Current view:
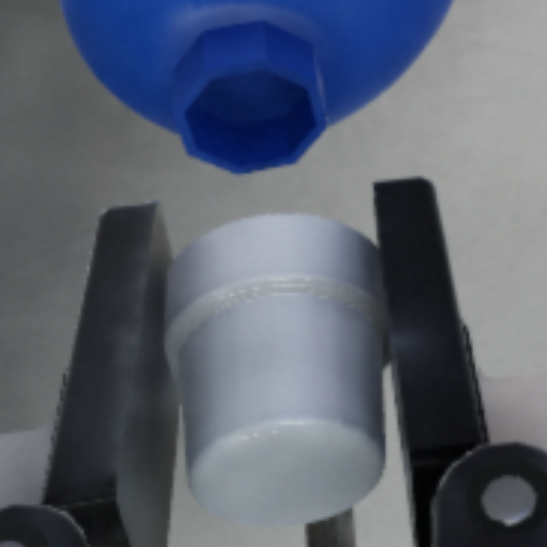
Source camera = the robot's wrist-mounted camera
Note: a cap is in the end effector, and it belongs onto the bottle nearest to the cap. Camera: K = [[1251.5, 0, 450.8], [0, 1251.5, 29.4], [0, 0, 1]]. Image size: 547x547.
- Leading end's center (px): [277, 285]
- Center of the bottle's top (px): [250, 120]
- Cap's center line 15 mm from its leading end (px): [285, 402]
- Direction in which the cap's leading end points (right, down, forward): [-0.15, -0.65, 0.75]
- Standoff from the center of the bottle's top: 27.1 mm
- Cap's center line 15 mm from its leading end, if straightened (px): [284, 400]
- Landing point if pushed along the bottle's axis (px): [268, 119]
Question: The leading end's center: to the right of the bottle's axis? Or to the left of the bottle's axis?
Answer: Right
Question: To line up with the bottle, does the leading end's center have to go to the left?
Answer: Yes
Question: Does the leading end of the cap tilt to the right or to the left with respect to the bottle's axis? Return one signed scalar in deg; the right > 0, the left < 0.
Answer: 0
